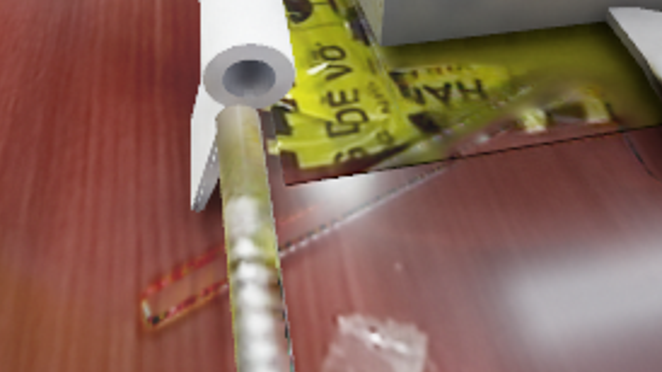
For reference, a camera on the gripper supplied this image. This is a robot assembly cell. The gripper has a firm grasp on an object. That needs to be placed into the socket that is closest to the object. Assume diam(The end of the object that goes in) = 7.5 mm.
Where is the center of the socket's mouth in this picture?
(249, 79)
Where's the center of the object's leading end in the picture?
(237, 118)
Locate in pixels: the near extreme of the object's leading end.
(235, 105)
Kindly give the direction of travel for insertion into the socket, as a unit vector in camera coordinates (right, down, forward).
[-0.09, -0.82, 0.57]
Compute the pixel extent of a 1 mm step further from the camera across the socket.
4.0
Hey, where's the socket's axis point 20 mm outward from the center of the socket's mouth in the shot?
(258, 172)
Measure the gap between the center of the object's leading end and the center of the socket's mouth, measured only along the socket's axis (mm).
9 mm
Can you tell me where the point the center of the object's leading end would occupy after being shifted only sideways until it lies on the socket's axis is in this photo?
(253, 118)
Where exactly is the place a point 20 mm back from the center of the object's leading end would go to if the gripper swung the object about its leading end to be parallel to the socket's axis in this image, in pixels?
(245, 225)
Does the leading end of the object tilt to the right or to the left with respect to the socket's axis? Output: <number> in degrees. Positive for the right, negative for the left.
-1.9
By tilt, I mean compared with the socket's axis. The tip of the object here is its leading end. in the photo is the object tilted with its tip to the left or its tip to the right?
left
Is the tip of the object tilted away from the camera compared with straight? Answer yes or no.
no
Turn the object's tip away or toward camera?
away
